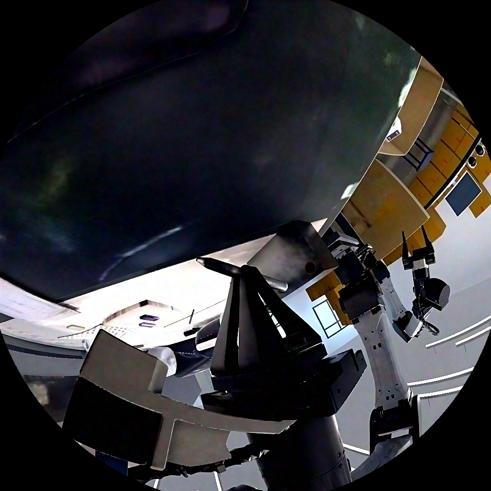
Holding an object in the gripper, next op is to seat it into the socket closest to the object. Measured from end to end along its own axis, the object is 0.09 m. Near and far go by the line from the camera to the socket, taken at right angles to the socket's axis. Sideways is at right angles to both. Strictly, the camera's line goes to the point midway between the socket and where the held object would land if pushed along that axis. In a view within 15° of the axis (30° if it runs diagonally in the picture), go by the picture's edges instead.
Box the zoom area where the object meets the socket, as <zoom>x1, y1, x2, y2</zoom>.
<zoom>230, 230, 330, 330</zoom>
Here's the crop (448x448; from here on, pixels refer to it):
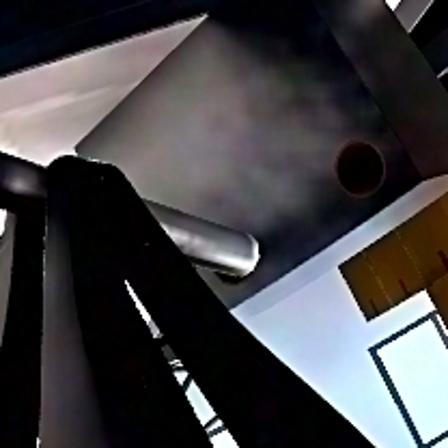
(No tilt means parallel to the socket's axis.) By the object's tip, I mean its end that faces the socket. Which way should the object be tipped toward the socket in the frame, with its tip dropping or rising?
rising
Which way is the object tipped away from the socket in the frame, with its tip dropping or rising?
dropping
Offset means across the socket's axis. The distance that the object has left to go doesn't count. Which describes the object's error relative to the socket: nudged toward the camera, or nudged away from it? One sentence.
It's nudged toward the camera.
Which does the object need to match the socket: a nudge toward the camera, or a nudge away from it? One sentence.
It needs a nudge away from the camera.
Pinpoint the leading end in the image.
(241, 255)
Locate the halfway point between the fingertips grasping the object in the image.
(61, 183)
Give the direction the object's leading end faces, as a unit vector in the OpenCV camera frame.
[0.76, 0.34, 0.55]
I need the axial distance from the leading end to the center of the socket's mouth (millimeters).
5.3
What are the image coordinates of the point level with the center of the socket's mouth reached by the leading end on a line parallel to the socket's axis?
(255, 251)
